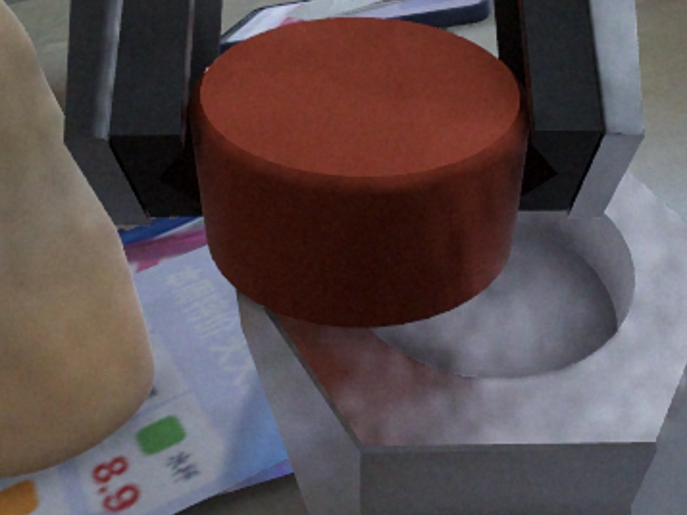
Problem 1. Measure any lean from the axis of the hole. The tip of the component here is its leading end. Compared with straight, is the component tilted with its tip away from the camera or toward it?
It's tilted with its tip toward the camera.
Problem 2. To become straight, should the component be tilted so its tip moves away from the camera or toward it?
It should be tilted so its tip moves away from the camera.
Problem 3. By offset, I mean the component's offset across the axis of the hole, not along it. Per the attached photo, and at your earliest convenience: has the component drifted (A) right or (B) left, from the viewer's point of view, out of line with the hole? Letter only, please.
B
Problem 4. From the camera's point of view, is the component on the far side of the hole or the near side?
The near side
